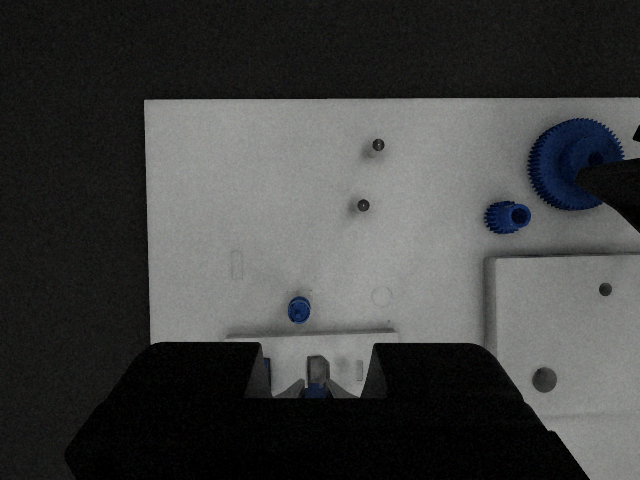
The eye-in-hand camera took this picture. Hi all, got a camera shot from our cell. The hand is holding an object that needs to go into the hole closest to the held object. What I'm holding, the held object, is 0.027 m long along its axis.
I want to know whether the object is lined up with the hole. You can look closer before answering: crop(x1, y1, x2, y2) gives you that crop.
crop(260, 340, 360, 440)
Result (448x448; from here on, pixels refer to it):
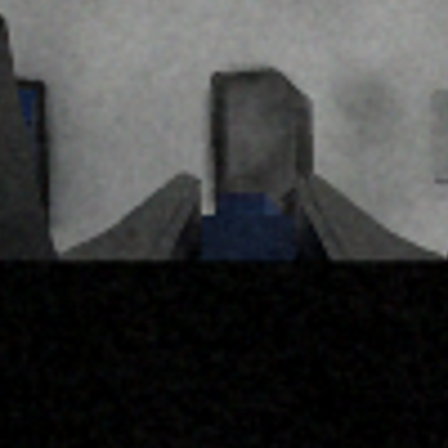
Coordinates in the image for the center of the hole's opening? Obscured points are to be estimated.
(262, 148)
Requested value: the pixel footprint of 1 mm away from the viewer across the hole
6.7
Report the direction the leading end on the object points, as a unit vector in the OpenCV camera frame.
[-0.02, 0.02, 1.00]
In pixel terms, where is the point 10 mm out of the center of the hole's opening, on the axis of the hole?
(265, 180)
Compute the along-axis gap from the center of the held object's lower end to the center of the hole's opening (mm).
30.9 mm
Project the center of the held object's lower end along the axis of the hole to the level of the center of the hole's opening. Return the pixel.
(244, 149)
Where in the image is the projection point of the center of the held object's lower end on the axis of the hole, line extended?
(271, 260)
